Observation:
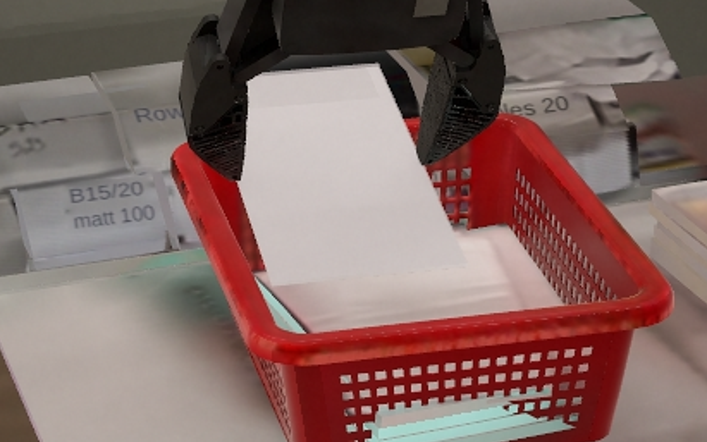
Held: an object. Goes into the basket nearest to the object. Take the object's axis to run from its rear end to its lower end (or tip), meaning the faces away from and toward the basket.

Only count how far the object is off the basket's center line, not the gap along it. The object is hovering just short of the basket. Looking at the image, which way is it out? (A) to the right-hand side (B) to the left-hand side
B
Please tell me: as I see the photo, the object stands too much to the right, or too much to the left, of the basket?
Too much to the left
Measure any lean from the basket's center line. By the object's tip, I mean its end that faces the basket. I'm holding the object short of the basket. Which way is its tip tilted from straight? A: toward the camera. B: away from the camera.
B
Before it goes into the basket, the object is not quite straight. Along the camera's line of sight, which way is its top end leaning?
Toward the camera
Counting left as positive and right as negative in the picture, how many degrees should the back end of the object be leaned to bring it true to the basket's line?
3°
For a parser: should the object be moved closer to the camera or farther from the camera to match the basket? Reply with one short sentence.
It should be moved closer to the camera.
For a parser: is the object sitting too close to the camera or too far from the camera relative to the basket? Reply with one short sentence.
It is too far from the camera.
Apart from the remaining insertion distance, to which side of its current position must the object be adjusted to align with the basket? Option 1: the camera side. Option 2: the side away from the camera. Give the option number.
1
